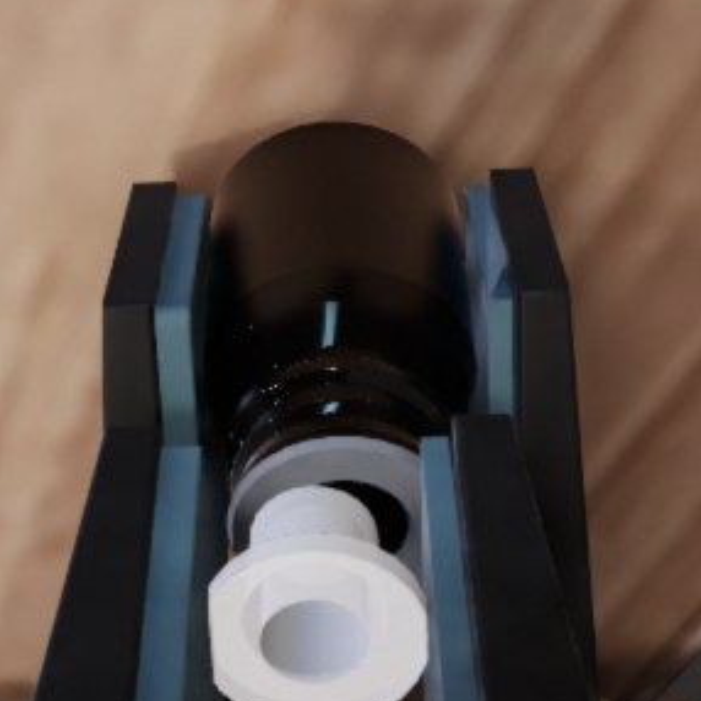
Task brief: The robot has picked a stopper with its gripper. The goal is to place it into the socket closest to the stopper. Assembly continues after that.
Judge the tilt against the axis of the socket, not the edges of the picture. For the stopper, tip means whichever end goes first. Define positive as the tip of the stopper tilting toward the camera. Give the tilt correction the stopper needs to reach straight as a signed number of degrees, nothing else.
5

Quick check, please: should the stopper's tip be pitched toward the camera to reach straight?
Yes

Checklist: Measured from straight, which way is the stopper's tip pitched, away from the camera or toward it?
The tip is pitched 5° away from the camera.

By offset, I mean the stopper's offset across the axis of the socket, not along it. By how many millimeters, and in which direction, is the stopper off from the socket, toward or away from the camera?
4.7 mm toward the camera

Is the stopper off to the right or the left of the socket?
It's off to the left.
